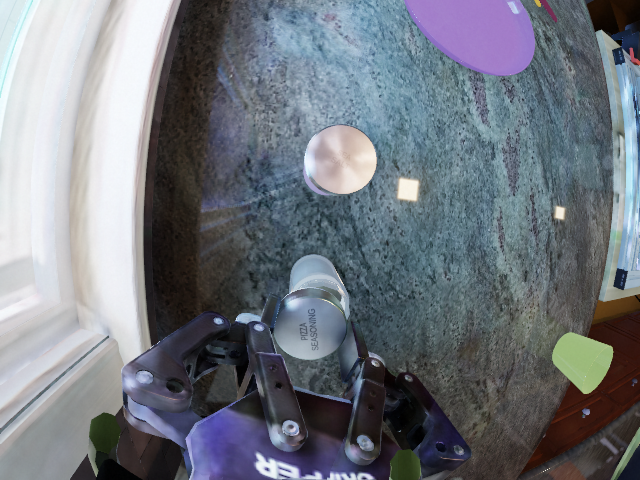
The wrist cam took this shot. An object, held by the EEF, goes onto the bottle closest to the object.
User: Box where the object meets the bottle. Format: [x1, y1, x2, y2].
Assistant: [230, 240, 390, 400]
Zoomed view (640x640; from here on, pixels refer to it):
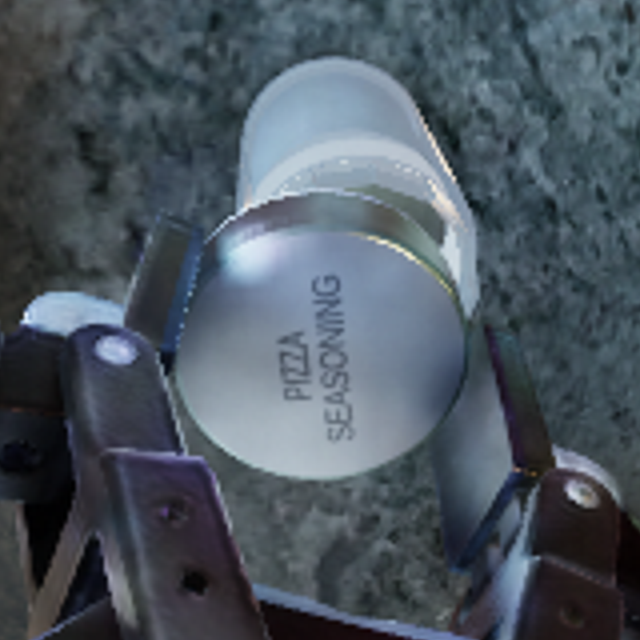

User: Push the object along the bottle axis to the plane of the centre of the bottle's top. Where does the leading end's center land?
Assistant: [316, 304]

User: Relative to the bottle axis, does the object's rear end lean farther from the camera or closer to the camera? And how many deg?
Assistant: Farther, 4°

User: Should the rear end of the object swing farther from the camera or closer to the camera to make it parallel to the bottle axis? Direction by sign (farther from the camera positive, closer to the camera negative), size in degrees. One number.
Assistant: -4

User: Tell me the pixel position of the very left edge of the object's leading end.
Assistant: [179, 337]

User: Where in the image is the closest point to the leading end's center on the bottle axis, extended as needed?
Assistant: [366, 302]

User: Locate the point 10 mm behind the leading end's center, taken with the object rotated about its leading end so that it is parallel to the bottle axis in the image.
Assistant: [321, 345]

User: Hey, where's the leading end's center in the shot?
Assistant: [318, 318]

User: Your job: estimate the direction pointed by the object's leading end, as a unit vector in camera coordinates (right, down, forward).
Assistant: [-0.08, -0.21, 0.97]

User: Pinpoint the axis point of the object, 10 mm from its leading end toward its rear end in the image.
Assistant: [321, 349]

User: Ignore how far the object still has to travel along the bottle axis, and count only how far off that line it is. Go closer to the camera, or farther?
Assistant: Closer.

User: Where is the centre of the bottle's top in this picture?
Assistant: [363, 288]
